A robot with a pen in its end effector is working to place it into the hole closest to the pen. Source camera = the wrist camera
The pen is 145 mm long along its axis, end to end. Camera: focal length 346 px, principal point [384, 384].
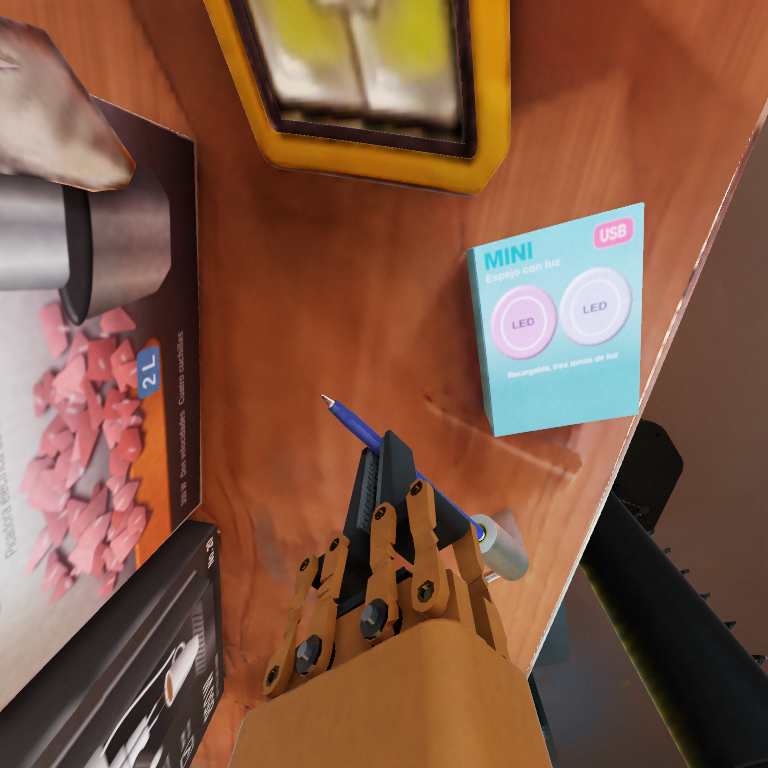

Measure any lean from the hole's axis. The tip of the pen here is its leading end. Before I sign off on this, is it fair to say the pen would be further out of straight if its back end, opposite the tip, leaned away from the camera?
Yes
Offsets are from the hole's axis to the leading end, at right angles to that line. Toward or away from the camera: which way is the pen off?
Toward the camera
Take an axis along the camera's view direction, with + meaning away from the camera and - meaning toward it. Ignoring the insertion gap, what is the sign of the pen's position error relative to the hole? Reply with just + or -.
-
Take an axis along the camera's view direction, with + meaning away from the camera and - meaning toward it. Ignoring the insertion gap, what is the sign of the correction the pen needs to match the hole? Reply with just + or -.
+
